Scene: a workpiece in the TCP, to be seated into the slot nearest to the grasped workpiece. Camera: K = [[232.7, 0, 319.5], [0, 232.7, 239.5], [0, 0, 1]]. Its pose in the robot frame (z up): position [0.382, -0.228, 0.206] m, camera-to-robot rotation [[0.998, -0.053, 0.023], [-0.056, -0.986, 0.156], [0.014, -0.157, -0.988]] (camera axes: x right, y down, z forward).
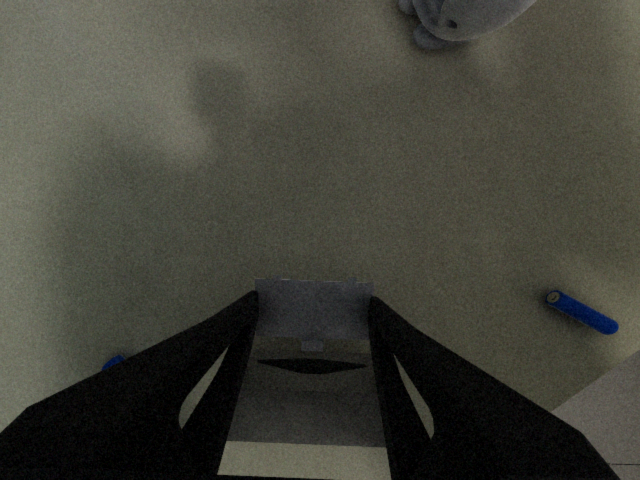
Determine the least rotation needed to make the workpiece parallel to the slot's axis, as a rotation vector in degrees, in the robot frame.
[4, 0, 0]
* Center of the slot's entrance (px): [311, 366]
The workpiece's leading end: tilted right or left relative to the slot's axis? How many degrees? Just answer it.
0°
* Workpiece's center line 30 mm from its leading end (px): [314, 293]
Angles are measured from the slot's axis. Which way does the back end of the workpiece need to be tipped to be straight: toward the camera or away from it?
The back end needs to be tipped toward the camera.
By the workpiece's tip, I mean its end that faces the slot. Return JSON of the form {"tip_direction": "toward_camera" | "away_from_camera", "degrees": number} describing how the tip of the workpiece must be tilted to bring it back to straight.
{"tip_direction": "away_from_camera", "degrees": 4}
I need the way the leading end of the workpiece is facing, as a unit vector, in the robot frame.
[-0.09, -0.93, -0.35]
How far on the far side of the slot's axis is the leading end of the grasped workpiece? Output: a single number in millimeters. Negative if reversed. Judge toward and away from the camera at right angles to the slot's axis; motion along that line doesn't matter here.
-10.1
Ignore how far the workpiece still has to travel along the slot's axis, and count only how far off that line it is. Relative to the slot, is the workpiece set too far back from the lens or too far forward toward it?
Too far forward toward the lens, 10.1 mm.
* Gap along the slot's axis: 21.3 mm
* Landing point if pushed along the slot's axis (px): [310, 381]
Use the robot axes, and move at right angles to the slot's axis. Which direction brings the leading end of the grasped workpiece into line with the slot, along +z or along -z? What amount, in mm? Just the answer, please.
-z, 9.2 mm
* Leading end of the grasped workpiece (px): [312, 348]
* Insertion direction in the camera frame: [-0.05, 0.96, 0.28]
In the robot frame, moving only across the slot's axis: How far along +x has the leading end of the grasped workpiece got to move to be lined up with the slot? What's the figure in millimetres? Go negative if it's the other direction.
0.7
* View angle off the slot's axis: 45°
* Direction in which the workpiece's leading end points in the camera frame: [-0.04, 0.98, 0.20]
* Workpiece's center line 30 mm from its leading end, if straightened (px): [314, 295]
